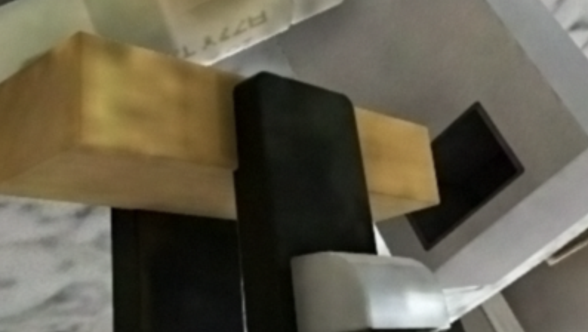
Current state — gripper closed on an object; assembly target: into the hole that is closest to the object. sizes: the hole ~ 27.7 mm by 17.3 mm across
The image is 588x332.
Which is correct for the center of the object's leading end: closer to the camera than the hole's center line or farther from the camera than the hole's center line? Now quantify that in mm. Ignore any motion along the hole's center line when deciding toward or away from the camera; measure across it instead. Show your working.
Leading end at [381, 181], hole at [451, 177]
Gap along the axis ≈ 30.4 mm
Pushed straight in, it lands at [468, 186]
Its miss has a component of 17.0 px closer to the camera
Scale that way ≈ 3.9 px/mm
Offset = 17.0 / 3.9 = 4.4 mm
Final answer: Closer, 4.4 mm

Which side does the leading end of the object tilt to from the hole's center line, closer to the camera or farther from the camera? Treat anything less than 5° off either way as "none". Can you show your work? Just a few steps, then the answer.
If it were straight, the object would be seen about 38° from end-on
It's seen about 39° from end-on
Its rear end leans 39 - 38 = 1° farther from the camera, so its leading end points closer to the camera
Final answer: none

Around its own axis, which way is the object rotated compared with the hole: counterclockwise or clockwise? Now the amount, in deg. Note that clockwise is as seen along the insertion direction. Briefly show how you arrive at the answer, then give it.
Across its leading end, its midline runs from [376, 144] to [386, 219]
Matched to the hole, that would run from [365, 150] to [397, 213]
So it's rolled about 21° clockwise
Final answer: Clockwise, 21°

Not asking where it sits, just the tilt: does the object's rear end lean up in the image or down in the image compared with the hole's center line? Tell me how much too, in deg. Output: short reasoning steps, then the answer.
Leading end at [381, 181]
50 mm back along its center line: [174, 142]
If it were straight, that would be at [172, 169]
The difference has a component of 26.9 px up in the image
At about 6.73 px/mm, that's 26.9 / 6.73 = 4.0 mm
Its rear end leans asin(4.0 / 50) = 5° that way, so its leading end points down in the image
Final answer: Up, 5°

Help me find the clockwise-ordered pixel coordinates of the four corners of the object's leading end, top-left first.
[328, 161], [428, 126], [441, 204], [337, 233]

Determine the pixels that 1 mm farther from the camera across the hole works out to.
3.8

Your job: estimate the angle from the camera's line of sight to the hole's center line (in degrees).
34°

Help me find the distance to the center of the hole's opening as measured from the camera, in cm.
18.7 cm

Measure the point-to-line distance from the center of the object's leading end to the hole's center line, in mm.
4.7 mm
